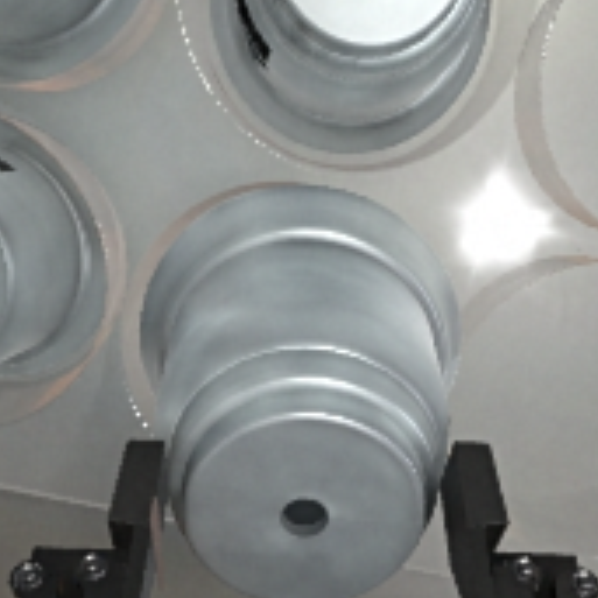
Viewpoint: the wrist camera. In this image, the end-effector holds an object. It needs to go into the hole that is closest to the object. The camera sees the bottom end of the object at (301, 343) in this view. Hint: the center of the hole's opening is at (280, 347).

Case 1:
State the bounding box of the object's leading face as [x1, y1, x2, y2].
[141, 184, 460, 474]

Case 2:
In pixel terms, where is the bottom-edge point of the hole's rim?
(283, 497)

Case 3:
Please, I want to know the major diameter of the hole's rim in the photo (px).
323 px

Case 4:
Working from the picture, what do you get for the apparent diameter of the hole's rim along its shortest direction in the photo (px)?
314 px

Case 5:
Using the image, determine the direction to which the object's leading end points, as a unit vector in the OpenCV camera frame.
[-0.03, -0.50, 0.87]

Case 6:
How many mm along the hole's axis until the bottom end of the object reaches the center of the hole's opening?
Hard to tell from nearly end-on: roughly 11 to 37 mm. A side view would settle it.

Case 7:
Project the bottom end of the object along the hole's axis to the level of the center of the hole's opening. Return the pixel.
(301, 331)

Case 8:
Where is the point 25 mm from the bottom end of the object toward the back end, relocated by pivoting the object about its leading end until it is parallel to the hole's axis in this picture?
(301, 363)

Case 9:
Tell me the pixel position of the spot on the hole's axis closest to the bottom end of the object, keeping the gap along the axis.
(279, 361)

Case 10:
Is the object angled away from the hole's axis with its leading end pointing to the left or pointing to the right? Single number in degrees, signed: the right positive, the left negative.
0

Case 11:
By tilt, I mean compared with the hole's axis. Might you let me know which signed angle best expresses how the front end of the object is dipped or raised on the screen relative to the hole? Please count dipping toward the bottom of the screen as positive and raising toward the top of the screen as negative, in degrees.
-13°

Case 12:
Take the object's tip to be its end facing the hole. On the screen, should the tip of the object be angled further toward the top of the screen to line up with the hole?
No

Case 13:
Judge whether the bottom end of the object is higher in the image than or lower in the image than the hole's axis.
Higher
